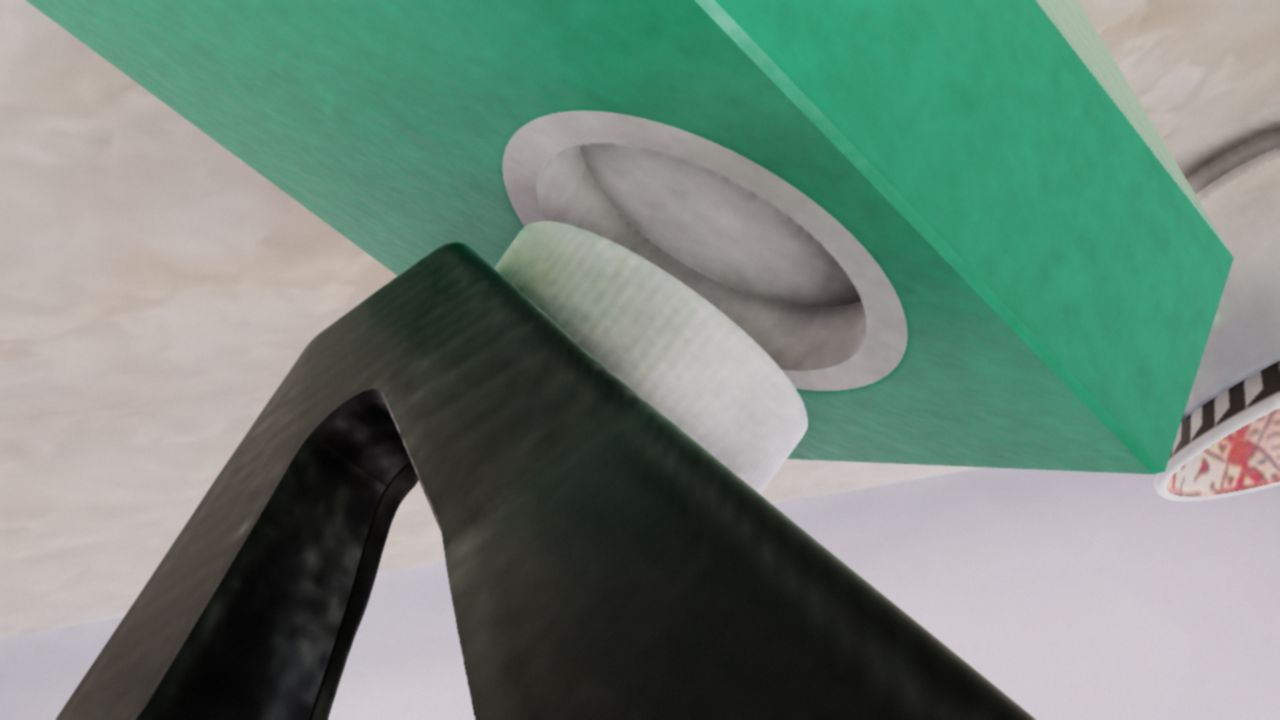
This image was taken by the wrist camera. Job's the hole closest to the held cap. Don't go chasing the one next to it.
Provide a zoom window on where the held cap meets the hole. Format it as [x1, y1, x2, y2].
[410, 30, 990, 610]
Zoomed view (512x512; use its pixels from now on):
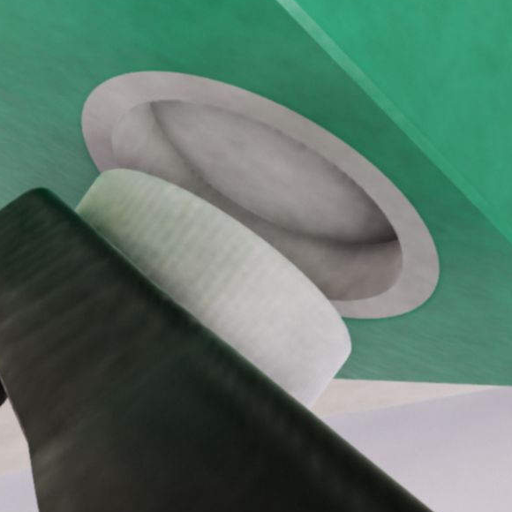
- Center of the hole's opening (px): (251, 210)
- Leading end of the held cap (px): (222, 268)
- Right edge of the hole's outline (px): (390, 287)
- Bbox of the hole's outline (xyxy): [111, 100, 402, 300]
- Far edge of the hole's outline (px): (222, 263)
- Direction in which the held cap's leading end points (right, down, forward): [0.57, -0.79, 0.23]
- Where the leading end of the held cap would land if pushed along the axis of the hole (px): (254, 209)
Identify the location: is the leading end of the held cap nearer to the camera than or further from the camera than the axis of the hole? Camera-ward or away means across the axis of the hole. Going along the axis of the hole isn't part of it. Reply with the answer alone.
Nearer
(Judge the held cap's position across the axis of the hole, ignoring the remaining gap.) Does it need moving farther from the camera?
Yes.
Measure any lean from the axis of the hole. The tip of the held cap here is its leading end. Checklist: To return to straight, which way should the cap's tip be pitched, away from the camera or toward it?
The tip should be pitched 6.3° away from the camera.
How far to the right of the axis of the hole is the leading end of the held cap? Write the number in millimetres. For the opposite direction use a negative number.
0.2
